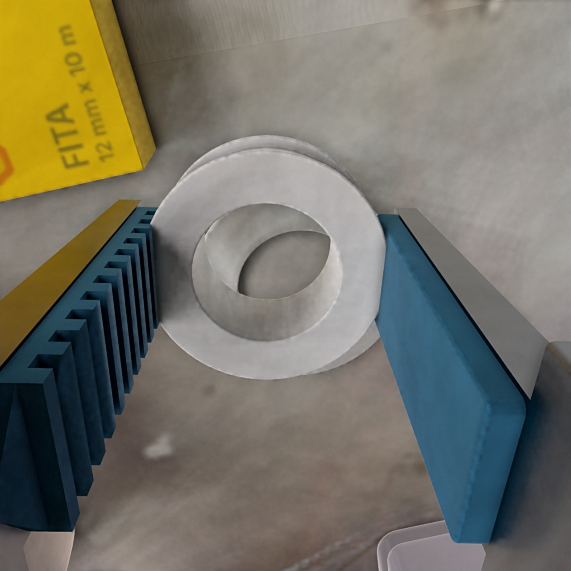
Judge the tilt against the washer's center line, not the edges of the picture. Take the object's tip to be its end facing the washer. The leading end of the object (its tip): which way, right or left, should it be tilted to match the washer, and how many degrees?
Left, 5°

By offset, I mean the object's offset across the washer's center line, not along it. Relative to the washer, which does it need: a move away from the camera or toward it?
away

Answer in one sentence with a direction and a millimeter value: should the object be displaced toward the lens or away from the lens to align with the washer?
It should be displaced 24.0 mm away from the lens.

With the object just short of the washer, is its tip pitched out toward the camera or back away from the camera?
Back away from the camera

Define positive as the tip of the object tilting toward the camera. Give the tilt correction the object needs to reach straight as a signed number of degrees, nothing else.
2

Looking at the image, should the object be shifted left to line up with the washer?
No
